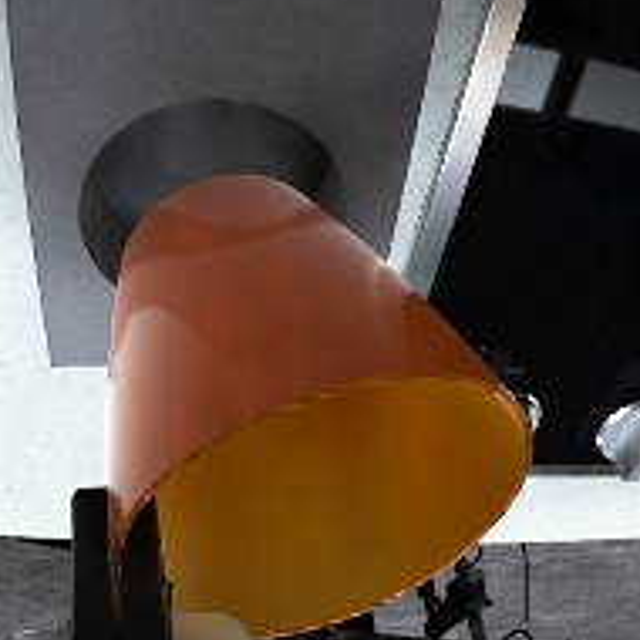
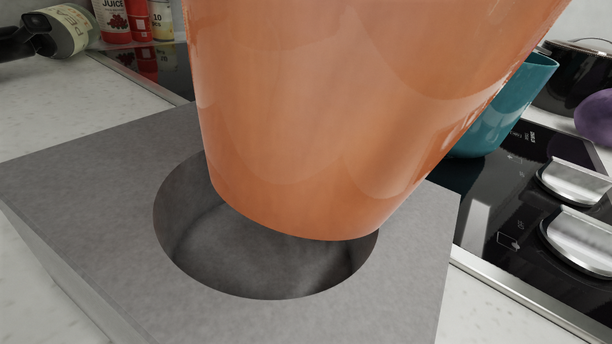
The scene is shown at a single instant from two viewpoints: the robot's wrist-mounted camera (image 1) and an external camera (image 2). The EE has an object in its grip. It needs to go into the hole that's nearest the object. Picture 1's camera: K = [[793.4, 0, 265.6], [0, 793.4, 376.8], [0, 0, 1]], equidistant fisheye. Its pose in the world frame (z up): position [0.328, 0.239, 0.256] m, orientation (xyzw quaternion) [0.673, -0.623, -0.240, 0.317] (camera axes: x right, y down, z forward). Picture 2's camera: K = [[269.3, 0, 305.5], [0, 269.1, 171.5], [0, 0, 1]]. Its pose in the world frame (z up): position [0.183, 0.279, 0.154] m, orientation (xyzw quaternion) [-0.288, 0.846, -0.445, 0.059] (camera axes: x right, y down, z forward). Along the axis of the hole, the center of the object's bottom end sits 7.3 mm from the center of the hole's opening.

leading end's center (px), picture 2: (300, 182)
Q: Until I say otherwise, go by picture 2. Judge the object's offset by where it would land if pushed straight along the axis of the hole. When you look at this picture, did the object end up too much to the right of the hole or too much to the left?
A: right
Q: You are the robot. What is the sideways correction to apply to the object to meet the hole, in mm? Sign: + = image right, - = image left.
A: -7 mm
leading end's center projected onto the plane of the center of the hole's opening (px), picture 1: (222, 242)
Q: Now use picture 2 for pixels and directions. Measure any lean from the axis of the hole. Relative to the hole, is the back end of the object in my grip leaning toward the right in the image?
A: Yes
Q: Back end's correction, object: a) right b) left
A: b
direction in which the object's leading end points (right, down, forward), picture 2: [-0.26, 0.87, 0.42]
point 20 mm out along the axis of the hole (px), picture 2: (280, 138)
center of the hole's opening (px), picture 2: (273, 194)
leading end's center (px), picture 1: (223, 260)
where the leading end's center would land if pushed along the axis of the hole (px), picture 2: (297, 201)
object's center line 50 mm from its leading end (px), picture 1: (286, 413)
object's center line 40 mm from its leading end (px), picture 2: (344, 31)
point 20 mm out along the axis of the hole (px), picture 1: (215, 271)
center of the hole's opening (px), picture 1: (213, 219)
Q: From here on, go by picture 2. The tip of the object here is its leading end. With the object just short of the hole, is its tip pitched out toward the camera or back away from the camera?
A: Out toward the camera
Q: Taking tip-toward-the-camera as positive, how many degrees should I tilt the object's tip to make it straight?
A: -11 degrees
